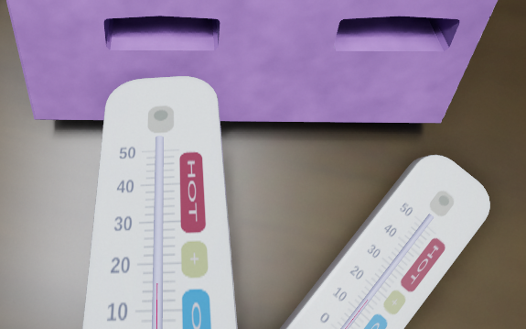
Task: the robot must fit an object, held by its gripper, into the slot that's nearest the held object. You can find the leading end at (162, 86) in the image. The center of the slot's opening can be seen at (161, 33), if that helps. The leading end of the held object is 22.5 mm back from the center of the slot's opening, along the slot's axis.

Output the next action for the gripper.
Twist the object 5° clockwise, as seen from its back end. Then slide it straight in.
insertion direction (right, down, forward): [0.03, -0.68, 0.73]
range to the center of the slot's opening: 18.8 cm
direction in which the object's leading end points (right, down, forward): [0.02, -0.68, 0.73]
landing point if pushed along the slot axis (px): (163, 34)
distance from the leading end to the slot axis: 0.8 mm
